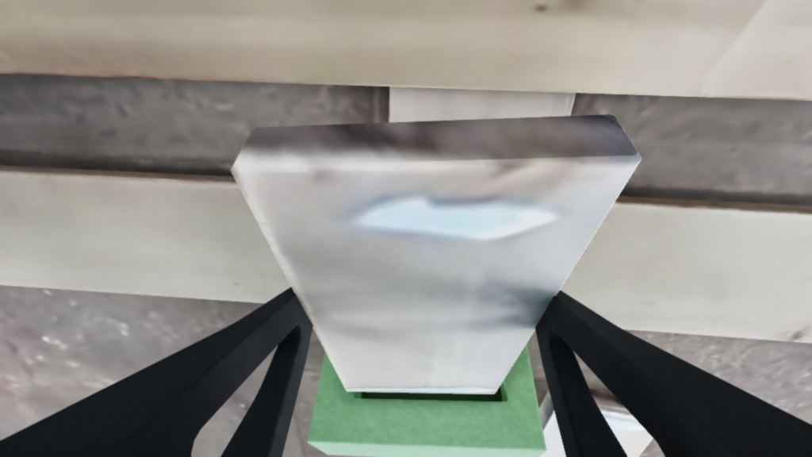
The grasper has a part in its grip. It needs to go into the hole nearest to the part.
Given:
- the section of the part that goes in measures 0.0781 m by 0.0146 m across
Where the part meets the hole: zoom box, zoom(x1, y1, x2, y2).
zoom(220, 60, 590, 430)
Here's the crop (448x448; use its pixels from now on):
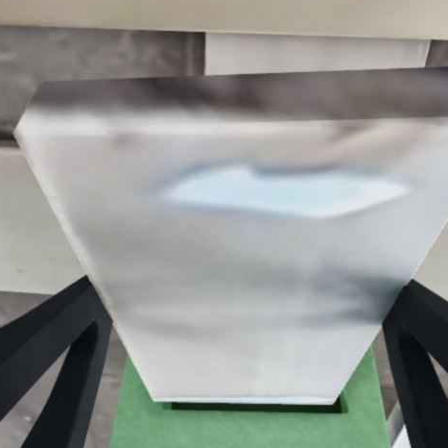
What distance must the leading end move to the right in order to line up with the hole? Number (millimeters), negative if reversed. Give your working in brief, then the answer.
Leading end at [241, 386], hole at [253, 389]
Gap along the axis ≈ 5.1 mm
Pushed straight in, it lands at [242, 389]
Its miss has a component of 11.2 px to the left
Scale that way ≈ 2.22 px/mm
Offset = 11.2 / 2.22 = 5.0 mm
=> 5.0
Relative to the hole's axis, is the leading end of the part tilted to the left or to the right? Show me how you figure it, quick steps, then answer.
Leading end at [241, 386]
50 mm back along its center line: [241, 342]
If it were straight, that would be at [232, 340]
The difference has a component of 8.0 px to the right
At about 2.84 px/mm, that's 8.0 / 2.84 = 2.8 mm
Its rear end leans asin(2.8 / 50) = 3° that way, so its leading end points to the left
=> Left
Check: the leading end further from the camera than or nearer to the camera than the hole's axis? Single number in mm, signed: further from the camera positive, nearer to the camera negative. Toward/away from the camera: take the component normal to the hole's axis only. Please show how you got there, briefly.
Leading end at [241, 386], hole at [253, 389]
Gap along the axis ≈ 5.1 mm
Pushed straight in, it lands at [242, 389]
Its miss has a component of 1.7 px further from the camera
Scale that way ≈ 2.33 px/mm
Offset = 1.7 / 2.33 = 0.7 mm
=> 0.7
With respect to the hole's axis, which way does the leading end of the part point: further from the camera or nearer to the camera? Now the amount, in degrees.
Further, 1°
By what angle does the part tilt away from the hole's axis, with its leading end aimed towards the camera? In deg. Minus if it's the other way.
-1
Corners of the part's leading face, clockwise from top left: [156, 367], [327, 371], [332, 406], [152, 402]
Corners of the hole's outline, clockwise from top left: [167, 368], [343, 370], [349, 413], [161, 409]
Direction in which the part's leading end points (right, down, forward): [0.03, 0.64, 0.77]
